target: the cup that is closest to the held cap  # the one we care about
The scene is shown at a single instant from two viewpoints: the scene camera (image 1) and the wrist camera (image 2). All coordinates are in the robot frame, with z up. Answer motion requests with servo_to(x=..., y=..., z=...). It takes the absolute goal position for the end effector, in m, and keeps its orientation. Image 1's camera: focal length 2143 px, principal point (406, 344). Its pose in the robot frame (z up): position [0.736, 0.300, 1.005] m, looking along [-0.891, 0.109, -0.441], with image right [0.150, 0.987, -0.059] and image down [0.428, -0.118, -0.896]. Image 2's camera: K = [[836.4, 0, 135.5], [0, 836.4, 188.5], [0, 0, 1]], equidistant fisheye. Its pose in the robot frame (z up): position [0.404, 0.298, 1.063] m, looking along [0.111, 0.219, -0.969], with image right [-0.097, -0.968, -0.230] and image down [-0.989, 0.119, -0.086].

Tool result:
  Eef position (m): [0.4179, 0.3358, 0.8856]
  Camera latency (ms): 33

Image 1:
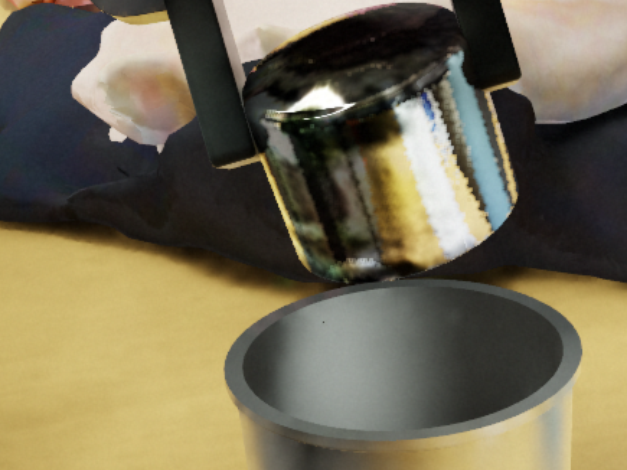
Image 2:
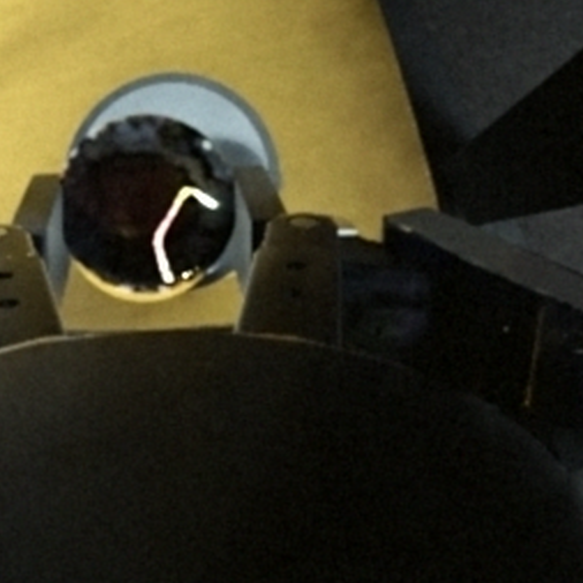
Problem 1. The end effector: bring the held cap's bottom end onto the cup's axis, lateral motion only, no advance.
servo_to(x=0.4291, y=0.3321, z=0.8856)
